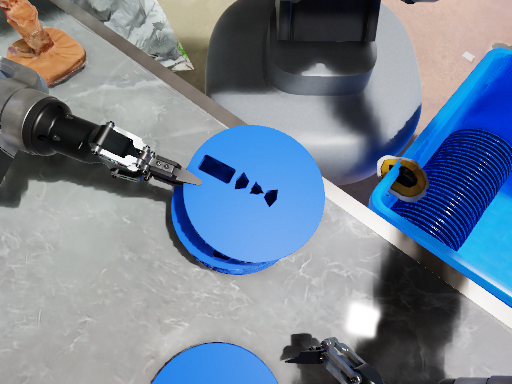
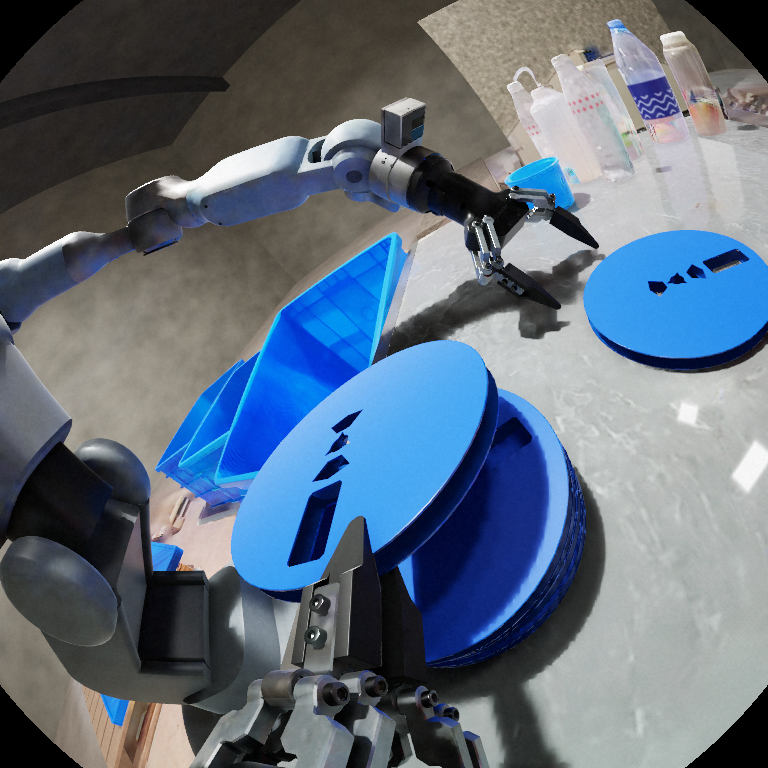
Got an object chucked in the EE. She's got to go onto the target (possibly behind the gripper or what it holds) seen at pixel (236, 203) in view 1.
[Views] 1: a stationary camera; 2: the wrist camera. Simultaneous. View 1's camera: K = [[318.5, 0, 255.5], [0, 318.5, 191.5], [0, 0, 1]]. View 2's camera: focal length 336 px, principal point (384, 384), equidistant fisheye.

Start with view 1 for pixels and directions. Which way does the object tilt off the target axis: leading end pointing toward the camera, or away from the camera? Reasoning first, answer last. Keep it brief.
Leading end at (255, 192)
10 mm back along its center line: (256, 189)
If it were straight, that would be at (255, 189)
The difference has a component of 0.5 px toward the camera
At about 0.75 px/mm, that's 0.5 / 0.75 = 0.7 mm
Its rear end leans asin(0.7 / 10) = 4° that way, so its leading end points away from the camera
Answer: Away
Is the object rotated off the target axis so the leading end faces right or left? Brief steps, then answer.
Leading end at (255, 192)
10 mm back along its center line: (256, 189)
If it were straight, that would be at (255, 189)
The difference has a component of 1.1 px right
At about 0.8 px/mm, that's 1.1 / 0.8 = 1.4 mm
Its rear end leans asin(1.4 / 10) = 8° that way, so its leading end points left
Answer: Left
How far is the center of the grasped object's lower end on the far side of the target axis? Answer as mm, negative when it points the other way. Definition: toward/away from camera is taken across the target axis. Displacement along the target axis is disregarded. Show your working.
View 1: leading end at (255, 192), target at (236, 203)
View 2: leading end at (352, 457), target at (407, 504)
Let g be the gap along the axis, d the offset away from view 1's camera, and s the offset to the right in view 1
s ≈ 24.9 mm
In view 1 it looks 11.1 mm out along the axis: 0.32 g + 0.95 d - 0.09 s = 11.1
In view 2 it looks 41.0 mm out along the axis: 0.7 g + 0.12 d + 0.7 s = 41.0
Solving: g = 33.2 mm, d = 2.9 mm
Answer: 2.9
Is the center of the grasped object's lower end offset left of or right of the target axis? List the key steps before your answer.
Leading end at (255, 192), target at (236, 203)
Gap along the axis ≈ 33.0 mm
Pushed straight on, it lands at (254, 200)
Its miss has a component of 18.2 px right
Scale that way ≈ 0.73 px/mm
Offset = 18.2 / 0.73 = 24.9 mm
Answer: Right
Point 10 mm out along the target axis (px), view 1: (236, 200)
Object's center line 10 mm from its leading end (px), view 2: (341, 445)
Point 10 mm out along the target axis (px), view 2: (397, 496)
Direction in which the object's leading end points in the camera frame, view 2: [0.59, 0.73, 0.34]
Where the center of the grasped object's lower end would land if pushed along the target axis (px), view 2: (386, 485)
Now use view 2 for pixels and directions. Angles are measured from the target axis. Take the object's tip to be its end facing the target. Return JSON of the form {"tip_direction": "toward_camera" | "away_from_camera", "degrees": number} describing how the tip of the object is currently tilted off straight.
{"tip_direction": "toward_camera", "degrees": 7}
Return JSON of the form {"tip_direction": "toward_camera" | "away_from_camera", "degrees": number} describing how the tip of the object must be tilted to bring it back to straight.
{"tip_direction": "away_from_camera", "degrees": 7}
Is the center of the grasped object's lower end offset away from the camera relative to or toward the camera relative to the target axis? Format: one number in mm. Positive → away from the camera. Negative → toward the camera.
25.0
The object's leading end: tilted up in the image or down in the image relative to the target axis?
Down
